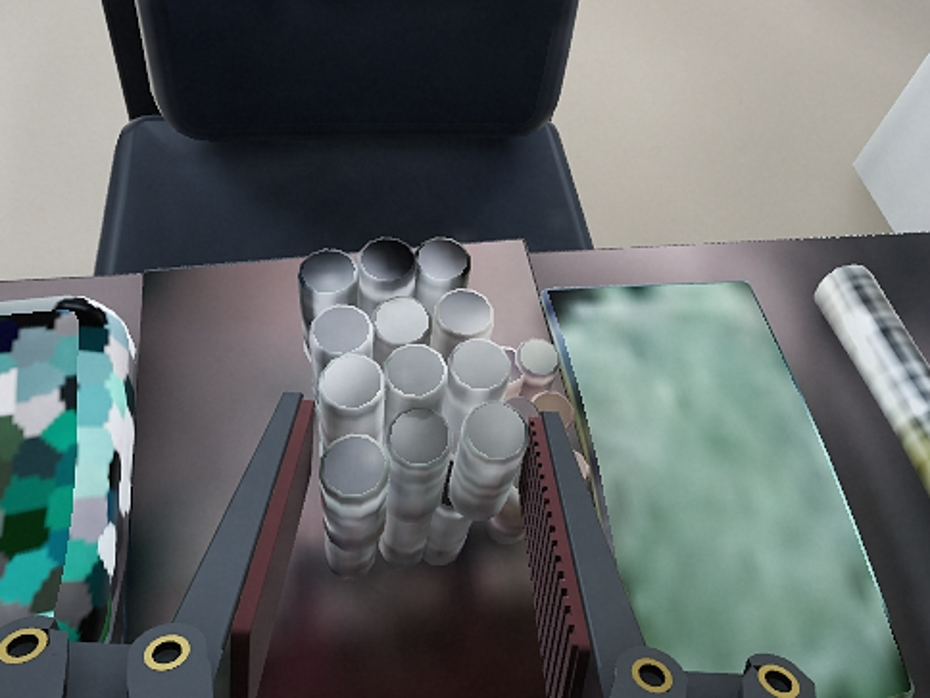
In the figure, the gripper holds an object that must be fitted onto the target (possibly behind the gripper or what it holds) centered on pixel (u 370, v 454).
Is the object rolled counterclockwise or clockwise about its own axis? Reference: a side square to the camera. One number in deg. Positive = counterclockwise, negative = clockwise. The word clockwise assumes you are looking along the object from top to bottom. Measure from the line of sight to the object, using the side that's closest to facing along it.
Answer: +14
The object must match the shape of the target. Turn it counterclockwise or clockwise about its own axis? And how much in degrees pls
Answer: 1° clockwise
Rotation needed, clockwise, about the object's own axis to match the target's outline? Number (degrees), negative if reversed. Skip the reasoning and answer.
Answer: +1
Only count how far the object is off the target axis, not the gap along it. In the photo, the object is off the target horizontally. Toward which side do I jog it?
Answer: The left side
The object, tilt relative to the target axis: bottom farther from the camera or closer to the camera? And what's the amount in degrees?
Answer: 1° farther
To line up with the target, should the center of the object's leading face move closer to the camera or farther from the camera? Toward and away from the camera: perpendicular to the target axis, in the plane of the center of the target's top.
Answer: farther
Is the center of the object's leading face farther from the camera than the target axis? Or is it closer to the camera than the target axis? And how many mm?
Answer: 9.6 mm closer
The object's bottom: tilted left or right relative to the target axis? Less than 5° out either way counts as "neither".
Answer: neither
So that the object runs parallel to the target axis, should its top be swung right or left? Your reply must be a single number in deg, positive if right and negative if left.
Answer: +1
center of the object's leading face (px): (402, 418)
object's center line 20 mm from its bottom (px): (405, 385)
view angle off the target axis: 24°
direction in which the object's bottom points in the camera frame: [-0.12, 0.62, 0.77]
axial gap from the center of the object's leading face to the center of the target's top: 48.2 mm
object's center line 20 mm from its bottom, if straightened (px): (406, 385)
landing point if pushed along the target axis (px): (393, 483)
